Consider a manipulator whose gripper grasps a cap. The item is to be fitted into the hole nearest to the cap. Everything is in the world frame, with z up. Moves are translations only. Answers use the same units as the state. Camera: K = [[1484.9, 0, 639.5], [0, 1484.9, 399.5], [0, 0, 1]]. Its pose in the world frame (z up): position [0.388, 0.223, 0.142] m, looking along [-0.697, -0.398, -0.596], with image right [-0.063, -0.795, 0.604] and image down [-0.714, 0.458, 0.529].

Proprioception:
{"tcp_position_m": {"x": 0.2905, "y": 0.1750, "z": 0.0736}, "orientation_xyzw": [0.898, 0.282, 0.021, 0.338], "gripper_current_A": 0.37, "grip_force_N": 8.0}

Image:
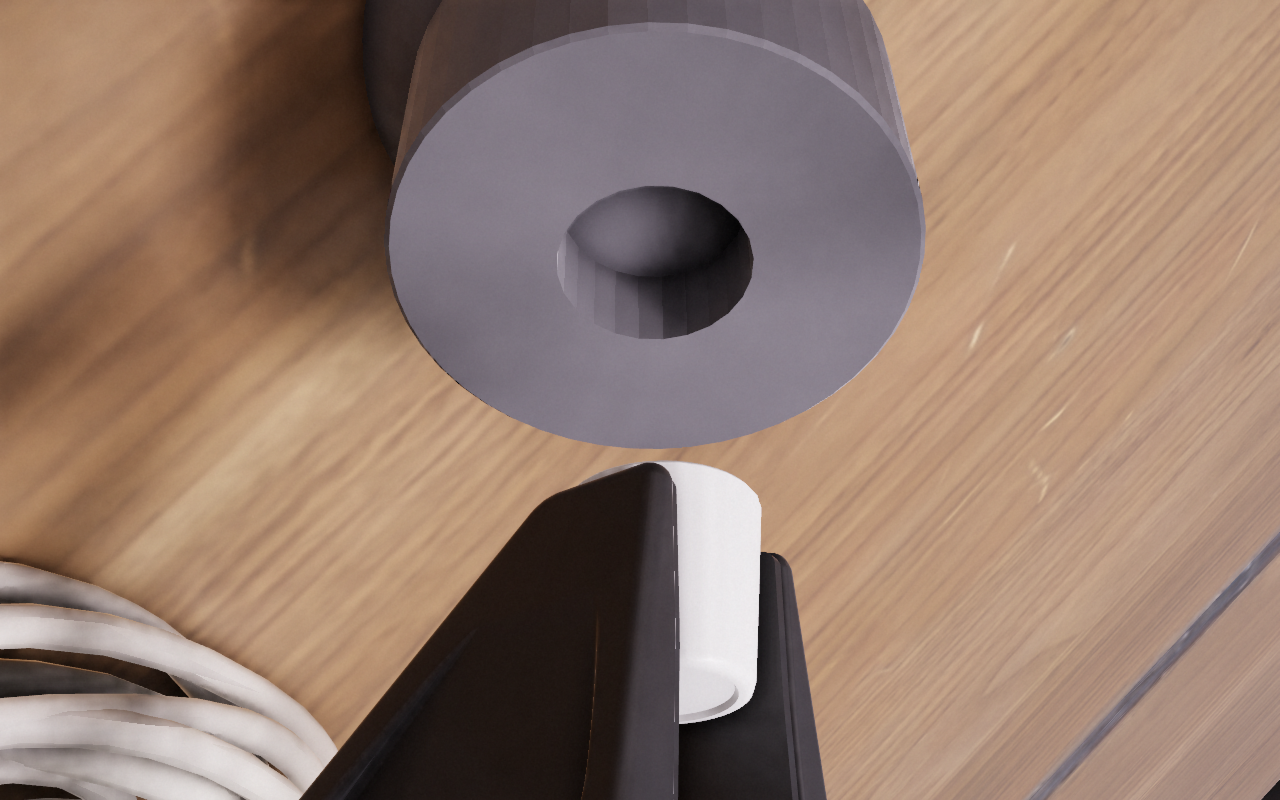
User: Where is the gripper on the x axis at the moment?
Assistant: 0.2905 m
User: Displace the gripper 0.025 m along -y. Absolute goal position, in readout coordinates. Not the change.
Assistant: {"x": 0.2905, "y": 0.1500, "z": 0.0736}
